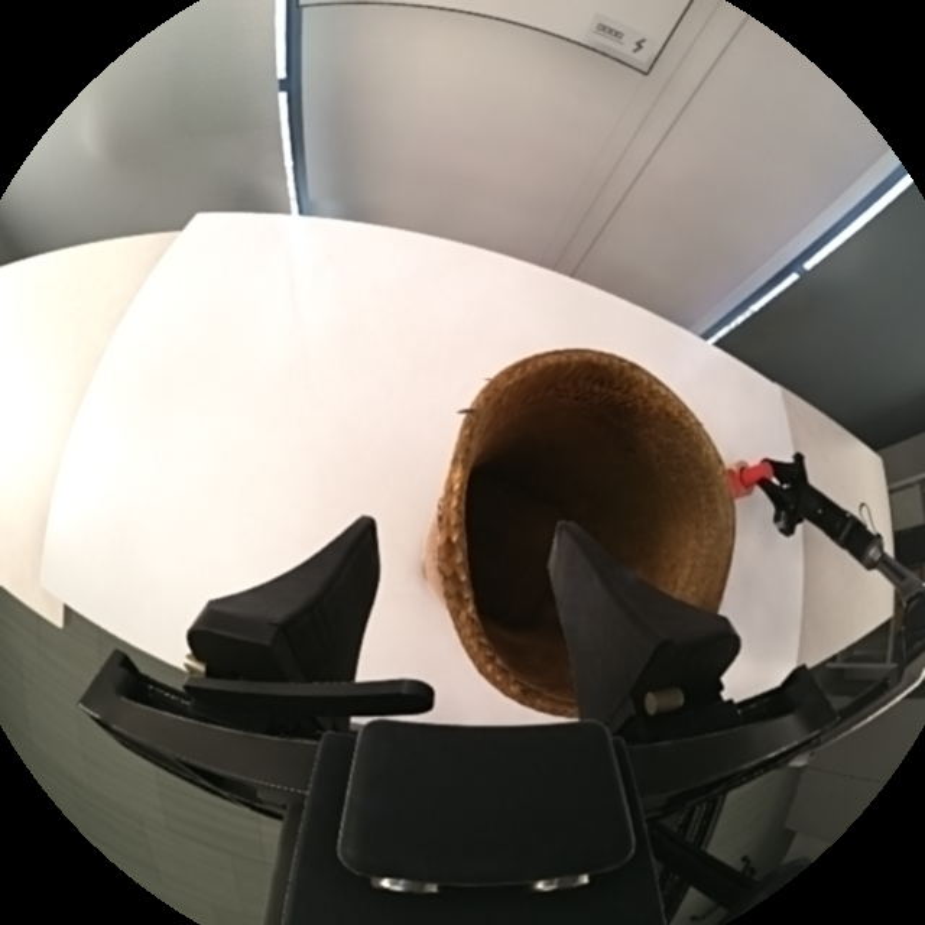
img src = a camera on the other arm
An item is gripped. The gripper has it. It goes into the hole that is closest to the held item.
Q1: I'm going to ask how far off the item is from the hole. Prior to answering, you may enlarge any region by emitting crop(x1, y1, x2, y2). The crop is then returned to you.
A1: crop(690, 400, 840, 550)
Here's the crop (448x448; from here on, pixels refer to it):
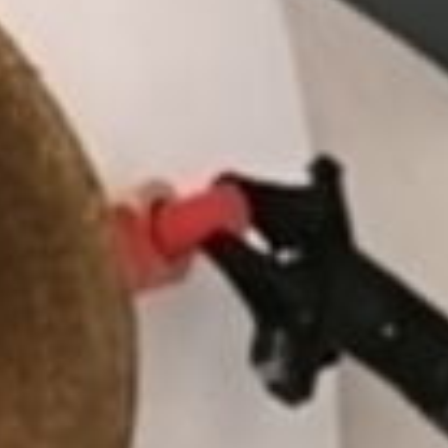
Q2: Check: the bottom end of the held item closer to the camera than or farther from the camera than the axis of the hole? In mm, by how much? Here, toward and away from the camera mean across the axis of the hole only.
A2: Hard to tell from this view: probably between 15.0 mm closer and 7.0 mm farther. A closer look or another angle would help.
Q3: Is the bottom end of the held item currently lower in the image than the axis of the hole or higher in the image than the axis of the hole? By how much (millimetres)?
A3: Unclear from this view: probably between 5.0 mm higher and 6.0 mm lower. I'd look again from closer, or from another side.
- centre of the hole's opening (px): (166, 230)
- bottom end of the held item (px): (172, 232)
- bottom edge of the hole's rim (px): (175, 263)
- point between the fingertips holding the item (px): (214, 212)
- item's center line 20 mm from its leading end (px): (197, 223)
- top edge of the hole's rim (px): (157, 197)
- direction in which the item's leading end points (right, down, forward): [-0.19, 0.27, 0.94]
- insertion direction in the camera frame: [-0.21, 0.28, 0.94]
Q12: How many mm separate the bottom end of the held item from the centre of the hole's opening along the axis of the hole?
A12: Can't tell exactly from this far: about 0 to 15 mm. A closer look would settle it.
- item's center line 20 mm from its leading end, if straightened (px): (197, 223)
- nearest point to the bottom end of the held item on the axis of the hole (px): (169, 229)
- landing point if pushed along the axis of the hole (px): (170, 232)
